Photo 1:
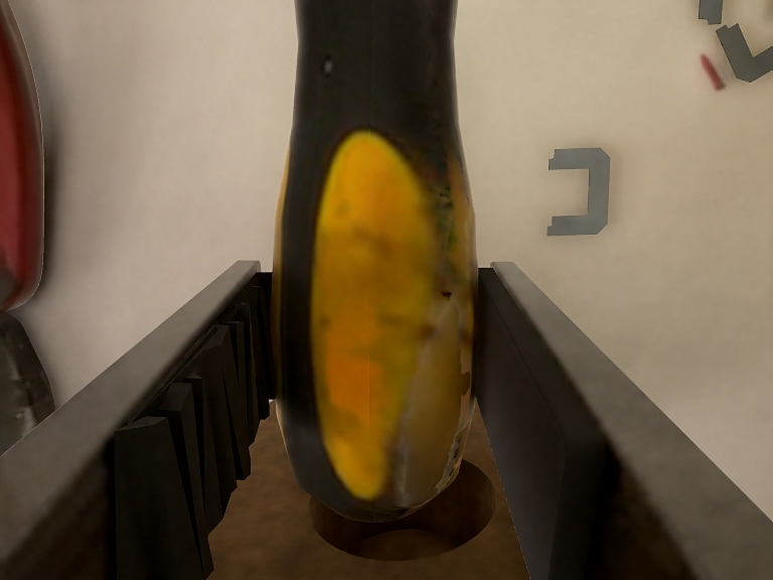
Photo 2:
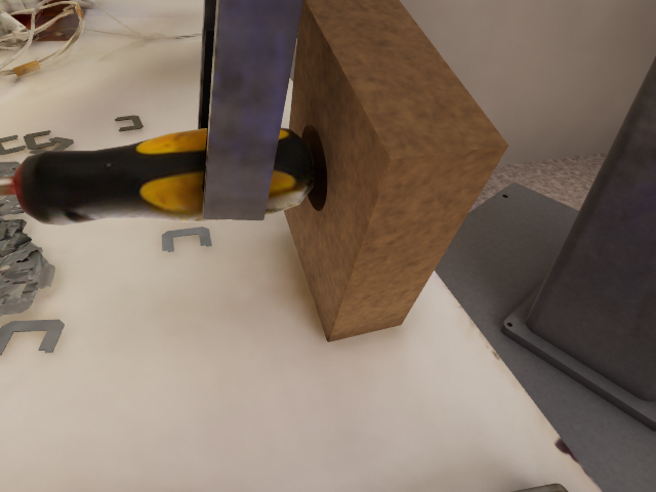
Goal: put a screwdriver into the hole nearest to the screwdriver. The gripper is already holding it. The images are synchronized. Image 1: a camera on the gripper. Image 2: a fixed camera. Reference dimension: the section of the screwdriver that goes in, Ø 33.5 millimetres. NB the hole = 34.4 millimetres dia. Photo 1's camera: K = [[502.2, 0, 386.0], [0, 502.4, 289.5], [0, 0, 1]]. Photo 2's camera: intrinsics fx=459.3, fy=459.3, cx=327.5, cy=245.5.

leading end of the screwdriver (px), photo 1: (375, 496)
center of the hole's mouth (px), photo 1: (401, 494)
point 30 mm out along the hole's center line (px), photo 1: (391, 338)
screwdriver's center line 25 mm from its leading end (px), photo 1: (377, 360)
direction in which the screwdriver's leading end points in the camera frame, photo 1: [-0.02, 0.99, 0.16]
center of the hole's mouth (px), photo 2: (313, 168)
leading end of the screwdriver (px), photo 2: (311, 166)
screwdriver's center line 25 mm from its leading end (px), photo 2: (245, 172)
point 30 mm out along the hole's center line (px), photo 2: (237, 177)
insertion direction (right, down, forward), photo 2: [0.94, -0.16, 0.29]
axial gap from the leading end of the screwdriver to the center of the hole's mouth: 0.0024 m
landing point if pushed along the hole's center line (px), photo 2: (317, 165)
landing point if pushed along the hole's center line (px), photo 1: (376, 509)
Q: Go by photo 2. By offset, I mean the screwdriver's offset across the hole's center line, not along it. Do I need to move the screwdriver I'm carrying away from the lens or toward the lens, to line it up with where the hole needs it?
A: I need to move it away from the lens.
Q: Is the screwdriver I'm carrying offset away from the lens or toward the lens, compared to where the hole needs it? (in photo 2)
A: It's offset toward the lens.
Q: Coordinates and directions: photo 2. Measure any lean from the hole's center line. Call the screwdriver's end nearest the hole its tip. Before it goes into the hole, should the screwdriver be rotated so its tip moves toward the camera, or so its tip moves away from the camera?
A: It should be rotated so its tip moves away from the camera.
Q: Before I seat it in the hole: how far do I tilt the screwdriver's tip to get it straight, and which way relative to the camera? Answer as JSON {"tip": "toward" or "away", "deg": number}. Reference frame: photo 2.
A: {"tip": "away", "deg": 5}
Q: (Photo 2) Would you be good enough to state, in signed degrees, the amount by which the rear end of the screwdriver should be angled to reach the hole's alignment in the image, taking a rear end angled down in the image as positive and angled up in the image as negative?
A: +2°
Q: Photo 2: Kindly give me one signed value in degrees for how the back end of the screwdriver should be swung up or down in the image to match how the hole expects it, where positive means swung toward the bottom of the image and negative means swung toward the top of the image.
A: +2°
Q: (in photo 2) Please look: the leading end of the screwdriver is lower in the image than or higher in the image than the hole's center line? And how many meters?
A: 0.0009 m higher
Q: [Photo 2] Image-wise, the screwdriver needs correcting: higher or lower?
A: Lower
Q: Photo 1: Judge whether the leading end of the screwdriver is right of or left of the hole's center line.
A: left
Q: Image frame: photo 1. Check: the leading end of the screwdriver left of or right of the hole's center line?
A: left
